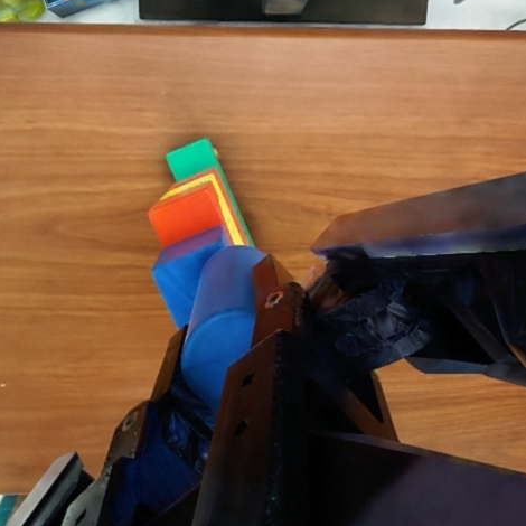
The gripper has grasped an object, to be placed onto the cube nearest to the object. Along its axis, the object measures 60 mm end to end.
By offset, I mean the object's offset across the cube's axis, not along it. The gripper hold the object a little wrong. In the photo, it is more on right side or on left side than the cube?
Right side
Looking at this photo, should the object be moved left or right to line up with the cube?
It should be moved left.
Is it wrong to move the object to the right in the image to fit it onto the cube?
Yes
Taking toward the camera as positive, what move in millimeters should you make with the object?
-4.2 mm
